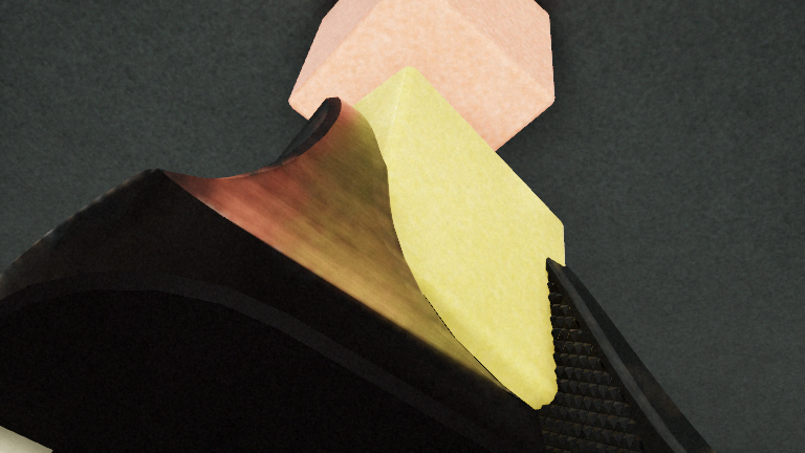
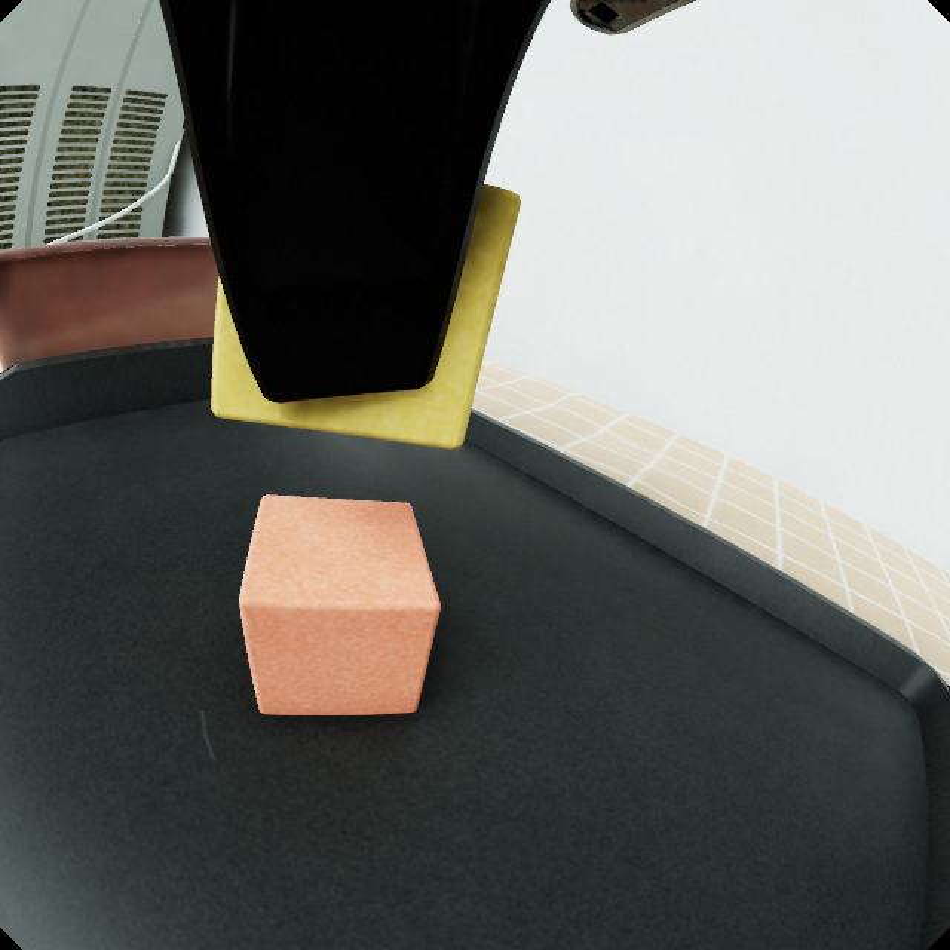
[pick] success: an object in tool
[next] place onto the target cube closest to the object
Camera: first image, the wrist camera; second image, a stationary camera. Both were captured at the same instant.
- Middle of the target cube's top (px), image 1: (417, 104)
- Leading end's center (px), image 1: (402, 203)
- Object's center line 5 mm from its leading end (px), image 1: (398, 225)
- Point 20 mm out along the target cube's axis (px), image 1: (404, 169)
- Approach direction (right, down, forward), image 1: [0.12, -0.63, 0.77]
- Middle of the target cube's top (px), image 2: (338, 542)
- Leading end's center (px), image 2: (347, 396)
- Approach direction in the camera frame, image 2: [-0.21, 0.88, 0.43]
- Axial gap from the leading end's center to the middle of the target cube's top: 29.1 mm
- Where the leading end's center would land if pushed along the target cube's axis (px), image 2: (335, 540)
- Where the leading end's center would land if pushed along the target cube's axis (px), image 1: (421, 103)
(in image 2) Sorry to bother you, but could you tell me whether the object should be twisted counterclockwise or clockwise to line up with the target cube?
Counterclockwise
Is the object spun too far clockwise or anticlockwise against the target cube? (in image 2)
clockwise
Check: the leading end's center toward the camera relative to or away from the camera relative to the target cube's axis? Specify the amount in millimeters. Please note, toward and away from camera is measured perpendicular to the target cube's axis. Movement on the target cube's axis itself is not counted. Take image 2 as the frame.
0.3 mm away
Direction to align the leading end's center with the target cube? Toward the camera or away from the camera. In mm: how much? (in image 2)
0.3 mm toward
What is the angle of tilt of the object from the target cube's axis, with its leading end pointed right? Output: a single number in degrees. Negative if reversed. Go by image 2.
-1
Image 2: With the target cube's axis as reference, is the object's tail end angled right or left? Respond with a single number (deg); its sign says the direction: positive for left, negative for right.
-1
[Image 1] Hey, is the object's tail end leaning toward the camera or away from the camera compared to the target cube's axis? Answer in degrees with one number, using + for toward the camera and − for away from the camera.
-1
